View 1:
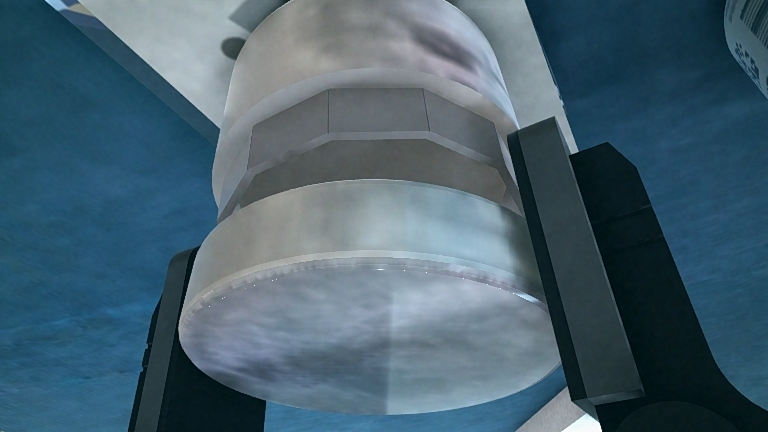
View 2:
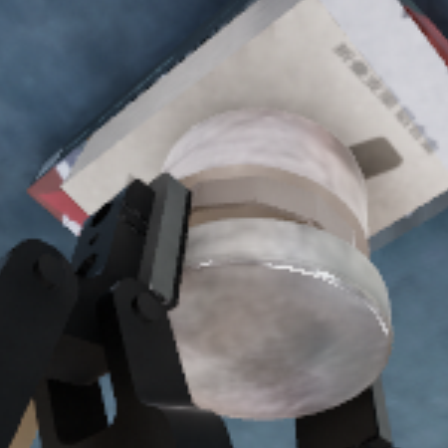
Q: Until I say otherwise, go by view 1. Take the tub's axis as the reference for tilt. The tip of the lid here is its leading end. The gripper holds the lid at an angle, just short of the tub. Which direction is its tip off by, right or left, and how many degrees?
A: Right, 4 degrees
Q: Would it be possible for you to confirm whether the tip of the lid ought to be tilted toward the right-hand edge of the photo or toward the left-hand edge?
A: It ought to be tilted toward the left-hand edge.
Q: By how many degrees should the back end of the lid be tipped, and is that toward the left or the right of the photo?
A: 4°, toward the right.
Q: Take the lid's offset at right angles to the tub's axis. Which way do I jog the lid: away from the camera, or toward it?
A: toward
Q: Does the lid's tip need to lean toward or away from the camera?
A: It needs to lean away from the camera.
